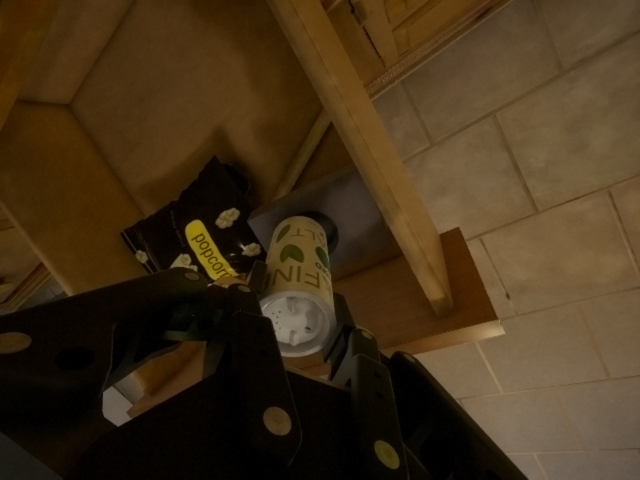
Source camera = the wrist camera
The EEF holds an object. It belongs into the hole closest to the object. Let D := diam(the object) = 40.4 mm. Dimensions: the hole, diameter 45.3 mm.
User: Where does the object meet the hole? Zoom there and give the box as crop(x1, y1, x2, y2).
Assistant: crop(240, 170, 470, 400)
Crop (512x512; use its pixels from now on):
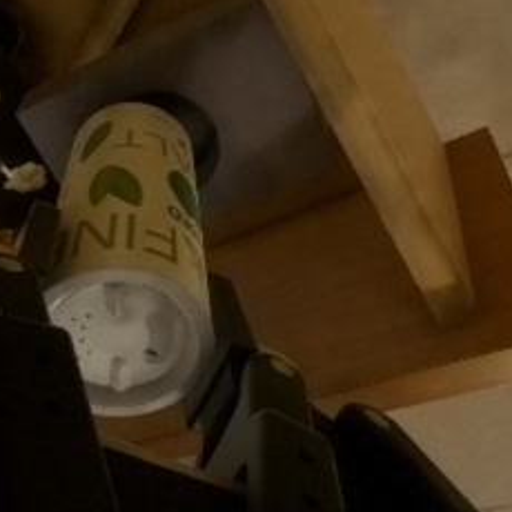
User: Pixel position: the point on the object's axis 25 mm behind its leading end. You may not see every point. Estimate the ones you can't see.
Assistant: [130, 191]
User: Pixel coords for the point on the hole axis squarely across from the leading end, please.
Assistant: [157, 162]
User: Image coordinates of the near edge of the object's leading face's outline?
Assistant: [132, 100]
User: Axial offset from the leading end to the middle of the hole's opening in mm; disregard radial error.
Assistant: 9.2 mm
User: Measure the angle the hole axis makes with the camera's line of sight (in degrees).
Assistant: 24.8
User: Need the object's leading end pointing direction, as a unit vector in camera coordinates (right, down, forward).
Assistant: [-0.03, -0.44, 0.90]
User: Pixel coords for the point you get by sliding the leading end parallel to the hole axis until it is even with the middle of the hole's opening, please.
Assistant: [133, 144]
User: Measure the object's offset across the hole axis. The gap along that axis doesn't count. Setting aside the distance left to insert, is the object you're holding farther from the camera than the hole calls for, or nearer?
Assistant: Nearer
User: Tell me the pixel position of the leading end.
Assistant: [133, 155]
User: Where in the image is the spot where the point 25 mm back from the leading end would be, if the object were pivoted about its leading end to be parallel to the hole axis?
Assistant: [131, 190]
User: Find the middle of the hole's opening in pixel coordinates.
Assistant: [156, 151]
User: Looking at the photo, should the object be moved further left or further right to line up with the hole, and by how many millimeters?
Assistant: Further right, 8.3 mm
